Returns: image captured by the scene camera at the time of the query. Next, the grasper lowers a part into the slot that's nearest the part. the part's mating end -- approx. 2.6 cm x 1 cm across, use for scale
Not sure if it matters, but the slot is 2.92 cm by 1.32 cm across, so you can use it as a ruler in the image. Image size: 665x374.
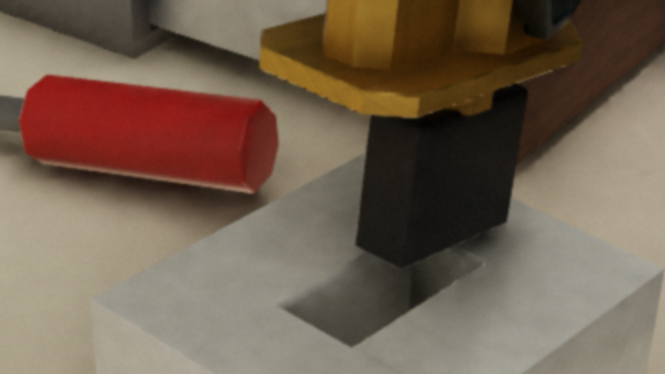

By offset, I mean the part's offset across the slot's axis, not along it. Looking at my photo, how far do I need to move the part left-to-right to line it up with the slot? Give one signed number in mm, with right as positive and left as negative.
-6.7 mm
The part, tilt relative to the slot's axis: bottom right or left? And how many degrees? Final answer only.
Left, 4 deg
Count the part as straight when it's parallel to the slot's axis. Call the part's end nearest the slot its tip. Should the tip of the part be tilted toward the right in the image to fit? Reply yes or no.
yes
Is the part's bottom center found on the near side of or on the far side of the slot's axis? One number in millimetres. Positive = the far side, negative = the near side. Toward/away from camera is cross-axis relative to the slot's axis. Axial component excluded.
7.8
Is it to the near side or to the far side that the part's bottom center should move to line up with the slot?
Near side
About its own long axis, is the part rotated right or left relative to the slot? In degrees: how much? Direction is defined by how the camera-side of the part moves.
Left, 1 deg
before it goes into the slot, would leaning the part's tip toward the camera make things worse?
yes
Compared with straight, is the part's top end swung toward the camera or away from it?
The top end is swung away from the camera.
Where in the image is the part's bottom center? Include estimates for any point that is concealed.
[432, 236]
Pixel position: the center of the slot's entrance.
[384, 282]
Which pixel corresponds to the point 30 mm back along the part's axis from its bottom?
[458, 49]
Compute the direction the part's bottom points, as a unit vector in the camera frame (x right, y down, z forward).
[-0.10, 0.87, 0.48]
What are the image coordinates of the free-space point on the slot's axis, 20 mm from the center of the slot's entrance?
[390, 165]
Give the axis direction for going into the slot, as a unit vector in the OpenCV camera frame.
[-0.04, 0.82, 0.57]
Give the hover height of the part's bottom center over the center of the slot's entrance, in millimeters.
3.5 mm
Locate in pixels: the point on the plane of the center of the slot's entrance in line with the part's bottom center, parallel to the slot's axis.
[430, 256]
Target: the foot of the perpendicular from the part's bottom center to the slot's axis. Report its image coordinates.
[385, 262]
